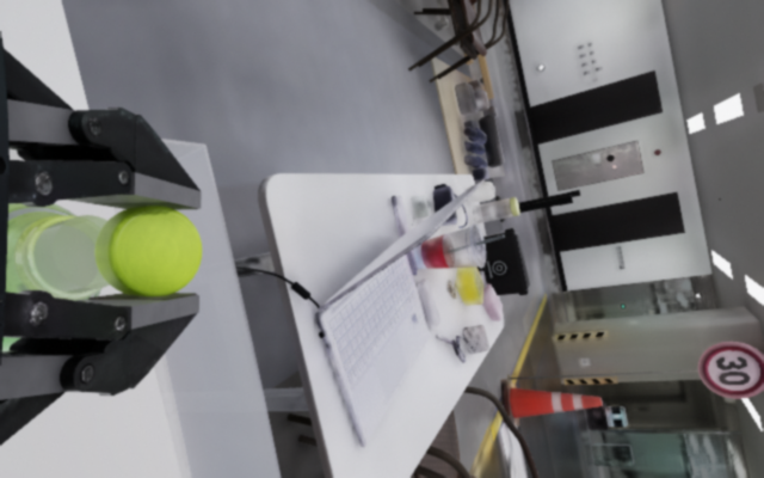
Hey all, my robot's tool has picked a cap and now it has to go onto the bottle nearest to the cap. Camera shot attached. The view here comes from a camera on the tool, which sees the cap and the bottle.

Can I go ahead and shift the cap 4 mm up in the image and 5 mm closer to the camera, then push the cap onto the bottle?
No. Tilt the cap's rear end 5° up in the image and 16° farther from the camera, pivoting on its leading end. Then make that move, and guide it straight on.
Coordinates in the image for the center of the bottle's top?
(93, 251)
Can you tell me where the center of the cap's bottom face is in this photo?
(144, 251)
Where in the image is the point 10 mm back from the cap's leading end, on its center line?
(157, 251)
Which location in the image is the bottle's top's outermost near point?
(54, 261)
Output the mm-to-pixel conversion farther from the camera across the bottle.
2.9
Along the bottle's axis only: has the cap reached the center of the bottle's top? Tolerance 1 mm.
no
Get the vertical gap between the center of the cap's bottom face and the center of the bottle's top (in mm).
19 mm
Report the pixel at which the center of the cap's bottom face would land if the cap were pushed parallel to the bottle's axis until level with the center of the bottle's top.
(109, 260)
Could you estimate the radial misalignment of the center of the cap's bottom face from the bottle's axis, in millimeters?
6 mm
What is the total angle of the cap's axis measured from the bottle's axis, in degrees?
17°
